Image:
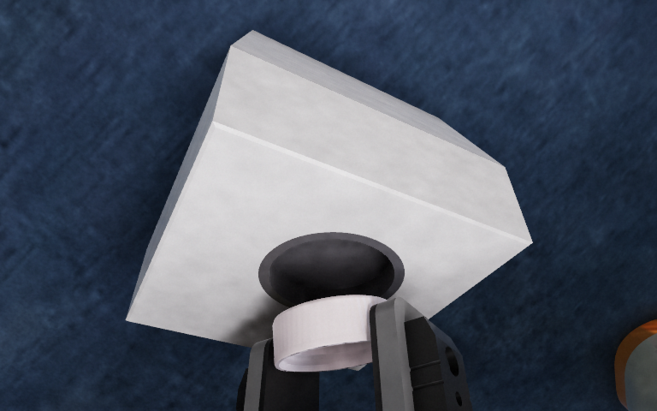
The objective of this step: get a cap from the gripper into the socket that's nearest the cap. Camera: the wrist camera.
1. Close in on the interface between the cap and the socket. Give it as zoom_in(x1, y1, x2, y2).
zoom_in(220, 150, 430, 360)
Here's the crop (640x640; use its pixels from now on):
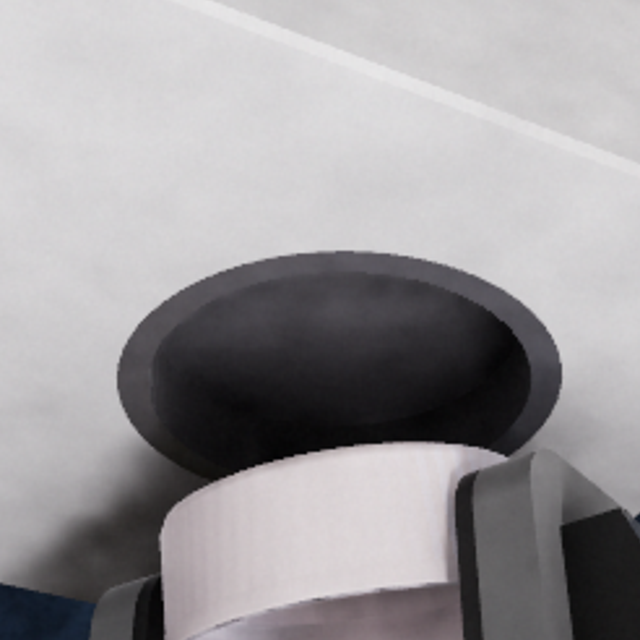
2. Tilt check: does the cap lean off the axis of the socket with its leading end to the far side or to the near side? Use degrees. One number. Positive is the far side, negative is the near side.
-13
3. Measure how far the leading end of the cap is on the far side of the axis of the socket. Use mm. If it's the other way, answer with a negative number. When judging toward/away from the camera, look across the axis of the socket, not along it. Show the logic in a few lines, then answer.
Leading end at (343, 500), socket at (339, 390)
Gap along the axis ≈ 6.6 mm
Pushed straight in, it lands at (341, 434)
Its miss has a component of 43.5 px to the far side
Scale that way ≈ 6.24 px/mm
Offset = 43.5 / 6.24 = 7.0 mm
So: 7.0
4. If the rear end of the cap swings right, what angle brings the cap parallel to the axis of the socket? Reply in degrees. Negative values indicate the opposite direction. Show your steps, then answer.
Leading end at (343, 500)
10 mm back along its center line: (360, 617)
If it were straight, that would be at (344, 609)
The difference has a component of 15.1 px right
At about 12.07 px/mm, that's 15.1 / 12.07 = 1.3 mm
Its rear end leans asin(1.3 / 10) = 7° that way, so its leading end points left
So: -7
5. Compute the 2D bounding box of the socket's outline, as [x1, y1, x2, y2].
[148, 272, 530, 488]
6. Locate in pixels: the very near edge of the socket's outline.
(337, 272)
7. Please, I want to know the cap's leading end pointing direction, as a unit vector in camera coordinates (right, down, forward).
[-0.14, -0.87, 0.48]
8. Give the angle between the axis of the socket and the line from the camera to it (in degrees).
56
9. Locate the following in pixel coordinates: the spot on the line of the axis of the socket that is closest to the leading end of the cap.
(340, 458)
